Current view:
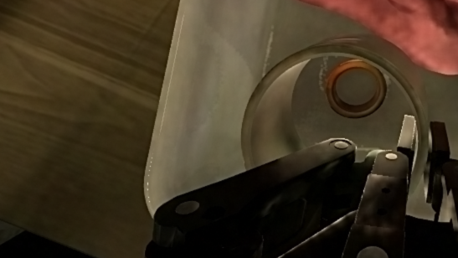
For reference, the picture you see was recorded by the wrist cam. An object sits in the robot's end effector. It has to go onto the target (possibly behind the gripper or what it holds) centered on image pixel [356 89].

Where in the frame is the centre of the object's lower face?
(355, 106)
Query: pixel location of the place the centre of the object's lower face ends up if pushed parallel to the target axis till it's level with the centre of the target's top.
(355, 90)
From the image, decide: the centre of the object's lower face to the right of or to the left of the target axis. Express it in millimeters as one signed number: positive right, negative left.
-0.3
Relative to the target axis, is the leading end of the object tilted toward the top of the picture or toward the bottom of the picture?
Up
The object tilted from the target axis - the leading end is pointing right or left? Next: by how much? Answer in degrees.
11 degrees right
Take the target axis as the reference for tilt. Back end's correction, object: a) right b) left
a
